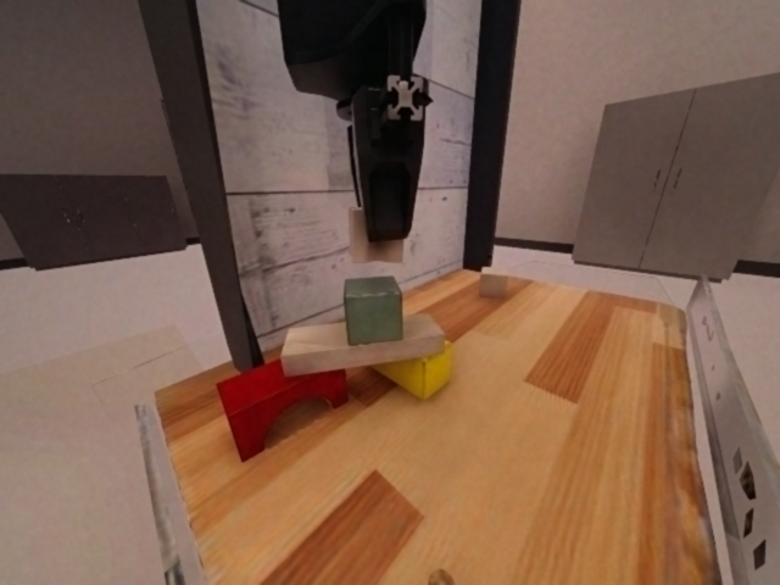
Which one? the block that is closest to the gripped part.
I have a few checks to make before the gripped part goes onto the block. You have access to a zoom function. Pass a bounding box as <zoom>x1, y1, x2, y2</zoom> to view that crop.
<zoom>310, 210, 440, 340</zoom>
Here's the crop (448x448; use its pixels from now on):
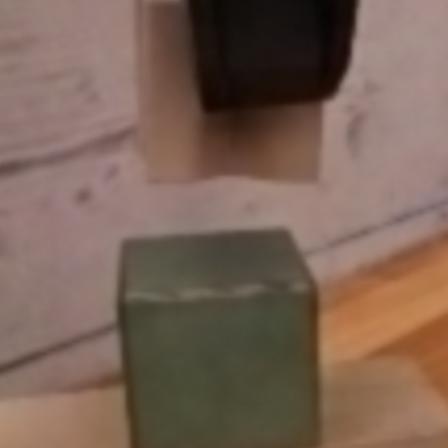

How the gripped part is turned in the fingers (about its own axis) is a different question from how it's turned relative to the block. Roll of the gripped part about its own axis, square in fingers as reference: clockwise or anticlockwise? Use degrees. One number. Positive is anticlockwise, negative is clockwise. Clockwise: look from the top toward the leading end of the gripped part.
0

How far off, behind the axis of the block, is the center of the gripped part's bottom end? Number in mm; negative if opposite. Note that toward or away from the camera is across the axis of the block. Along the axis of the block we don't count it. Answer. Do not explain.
-1.8

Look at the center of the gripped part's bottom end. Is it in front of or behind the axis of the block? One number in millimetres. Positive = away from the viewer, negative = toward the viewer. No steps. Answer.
-1.8

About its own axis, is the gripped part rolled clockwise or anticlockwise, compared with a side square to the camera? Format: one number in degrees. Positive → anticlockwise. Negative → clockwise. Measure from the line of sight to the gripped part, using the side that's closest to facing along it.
7

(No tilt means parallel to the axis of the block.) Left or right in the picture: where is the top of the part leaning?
Right
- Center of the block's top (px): [211, 257]
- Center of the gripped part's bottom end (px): [223, 164]
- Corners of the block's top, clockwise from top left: [118, 236], [290, 224], [320, 281], [114, 297]
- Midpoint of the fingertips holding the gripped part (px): [255, 77]
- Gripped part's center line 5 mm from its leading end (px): [223, 132]
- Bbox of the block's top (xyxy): [114, 224, 320, 297]
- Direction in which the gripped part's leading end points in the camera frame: [-0.03, 0.94, 0.34]
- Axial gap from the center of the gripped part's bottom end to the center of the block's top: 15.3 mm
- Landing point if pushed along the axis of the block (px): [228, 260]
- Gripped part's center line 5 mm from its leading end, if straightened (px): [221, 132]
